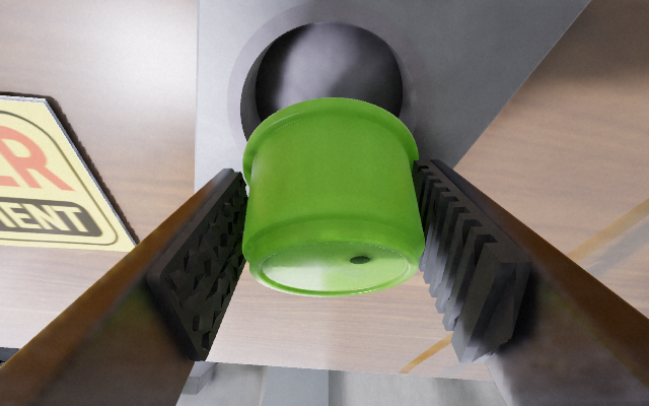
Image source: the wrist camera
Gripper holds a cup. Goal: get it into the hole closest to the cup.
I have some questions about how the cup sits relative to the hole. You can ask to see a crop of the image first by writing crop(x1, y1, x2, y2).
crop(140, 0, 540, 400)
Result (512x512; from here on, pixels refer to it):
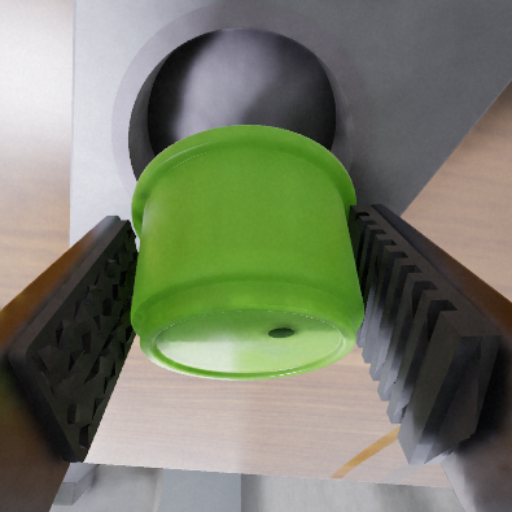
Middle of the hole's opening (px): [240, 164]
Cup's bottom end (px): [243, 221]
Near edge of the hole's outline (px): [241, 27]
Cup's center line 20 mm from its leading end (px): [245, 297]
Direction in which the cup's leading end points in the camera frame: [-0.01, -0.82, 0.57]
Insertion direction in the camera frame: [0.02, -0.65, 0.76]
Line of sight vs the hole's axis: 24 degrees
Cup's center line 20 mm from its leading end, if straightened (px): [242, 281]
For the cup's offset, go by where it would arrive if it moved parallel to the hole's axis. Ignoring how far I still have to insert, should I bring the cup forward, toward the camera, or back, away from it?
I should bring it forward.
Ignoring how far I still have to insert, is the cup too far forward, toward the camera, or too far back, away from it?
It's too far back.
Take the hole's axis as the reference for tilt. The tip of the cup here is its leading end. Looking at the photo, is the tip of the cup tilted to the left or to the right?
To the left.
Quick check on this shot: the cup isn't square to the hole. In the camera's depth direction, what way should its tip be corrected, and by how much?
Away from the camera, 15°
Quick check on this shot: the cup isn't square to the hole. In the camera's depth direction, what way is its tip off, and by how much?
Toward the camera, 15°
